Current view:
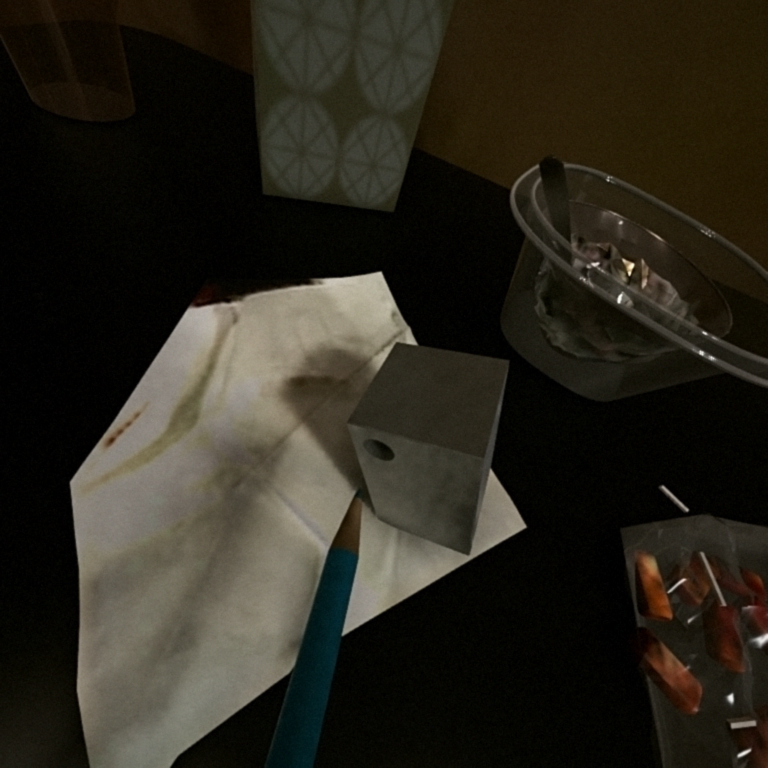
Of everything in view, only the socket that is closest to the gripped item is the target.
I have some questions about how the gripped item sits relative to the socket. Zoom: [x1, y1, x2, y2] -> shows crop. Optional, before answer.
[240, 380, 450, 590]
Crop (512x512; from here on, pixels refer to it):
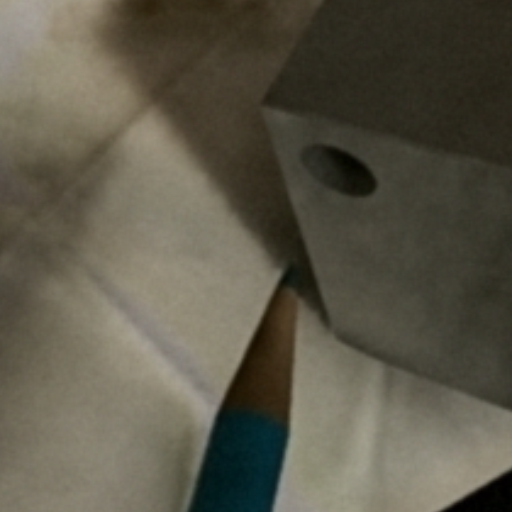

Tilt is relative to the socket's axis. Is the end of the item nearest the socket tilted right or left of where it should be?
left

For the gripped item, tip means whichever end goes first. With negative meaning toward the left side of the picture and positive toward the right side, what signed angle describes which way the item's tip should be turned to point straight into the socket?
+11°

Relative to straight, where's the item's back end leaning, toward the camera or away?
It's leaning toward the camera.

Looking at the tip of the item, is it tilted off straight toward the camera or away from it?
Away

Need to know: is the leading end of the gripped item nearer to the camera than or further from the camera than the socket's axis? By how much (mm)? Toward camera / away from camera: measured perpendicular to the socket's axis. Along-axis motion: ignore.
2.0 mm further
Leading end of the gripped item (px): [298, 245]
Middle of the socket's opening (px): [337, 171]
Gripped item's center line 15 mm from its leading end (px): [264, 376]
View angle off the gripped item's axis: 57 degrees
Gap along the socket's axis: 9.3 mm
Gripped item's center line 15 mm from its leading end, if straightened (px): [233, 374]
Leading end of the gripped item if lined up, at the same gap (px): [303, 239]
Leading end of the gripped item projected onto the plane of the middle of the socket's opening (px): [332, 177]
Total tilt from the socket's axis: 16 degrees
